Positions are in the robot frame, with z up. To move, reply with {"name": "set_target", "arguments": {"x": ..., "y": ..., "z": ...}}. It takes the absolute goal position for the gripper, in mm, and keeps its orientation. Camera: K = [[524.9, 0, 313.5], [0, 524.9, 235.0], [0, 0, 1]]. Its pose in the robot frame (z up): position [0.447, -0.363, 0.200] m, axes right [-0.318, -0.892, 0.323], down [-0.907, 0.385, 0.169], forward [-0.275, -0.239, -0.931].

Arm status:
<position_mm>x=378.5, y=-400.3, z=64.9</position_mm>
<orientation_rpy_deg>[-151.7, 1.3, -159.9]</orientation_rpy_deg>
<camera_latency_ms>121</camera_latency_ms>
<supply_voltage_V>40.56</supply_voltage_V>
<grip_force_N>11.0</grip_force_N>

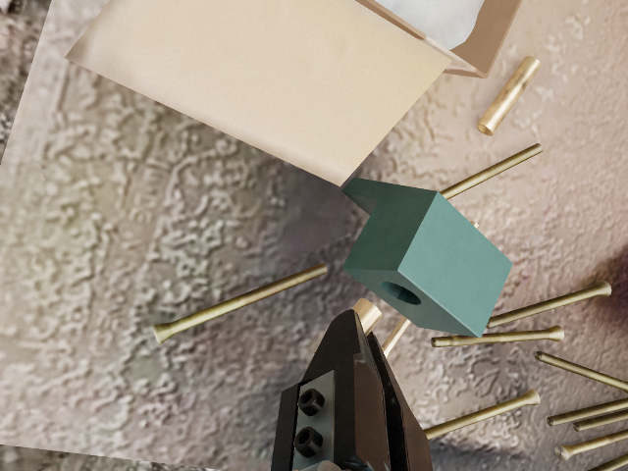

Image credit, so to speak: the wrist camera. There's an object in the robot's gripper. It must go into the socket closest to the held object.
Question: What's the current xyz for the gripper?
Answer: x=378.5, y=-400.3, z=64.9
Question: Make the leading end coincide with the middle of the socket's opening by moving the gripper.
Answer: {"name": "set_target", "arguments": {"x": 374.4, "y": -413.8, "z": 56.5}}
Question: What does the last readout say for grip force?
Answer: 11.0 N
